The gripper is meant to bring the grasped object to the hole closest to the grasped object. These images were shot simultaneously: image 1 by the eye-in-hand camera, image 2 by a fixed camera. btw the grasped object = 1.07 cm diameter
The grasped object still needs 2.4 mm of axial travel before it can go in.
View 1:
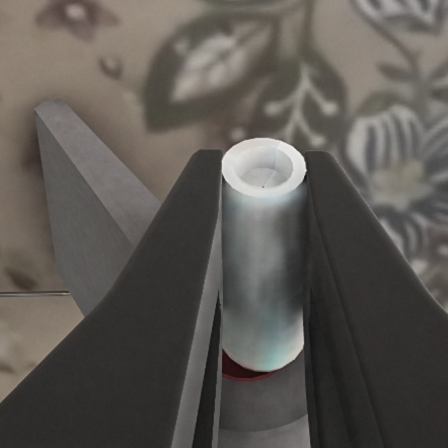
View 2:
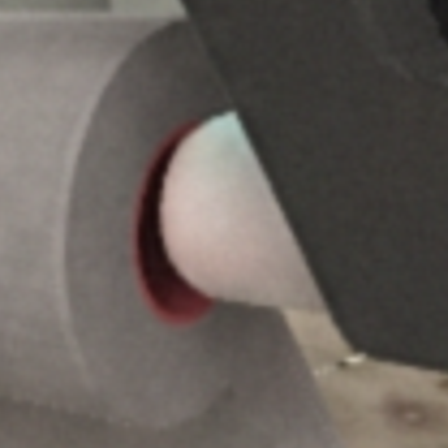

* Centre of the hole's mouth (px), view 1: (244,336)
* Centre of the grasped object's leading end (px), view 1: (261,338)
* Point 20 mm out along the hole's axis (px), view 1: (243,221)
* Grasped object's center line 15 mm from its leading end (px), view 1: (262,252)
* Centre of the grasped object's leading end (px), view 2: (205,203)
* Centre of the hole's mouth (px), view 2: (192,223)
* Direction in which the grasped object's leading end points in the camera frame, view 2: [-0.81, -0.18, 0.55]
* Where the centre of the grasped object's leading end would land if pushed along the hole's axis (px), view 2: (171,199)
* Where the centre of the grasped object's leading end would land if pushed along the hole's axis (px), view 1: (261,351)
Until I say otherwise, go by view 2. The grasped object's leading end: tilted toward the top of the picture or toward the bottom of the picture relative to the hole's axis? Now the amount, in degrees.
0°
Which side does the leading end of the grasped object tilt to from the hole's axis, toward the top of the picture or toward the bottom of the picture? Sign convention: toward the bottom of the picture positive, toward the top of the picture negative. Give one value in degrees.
0
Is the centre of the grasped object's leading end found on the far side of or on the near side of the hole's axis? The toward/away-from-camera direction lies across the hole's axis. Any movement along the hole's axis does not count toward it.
Near side
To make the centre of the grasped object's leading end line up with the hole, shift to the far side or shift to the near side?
Far side
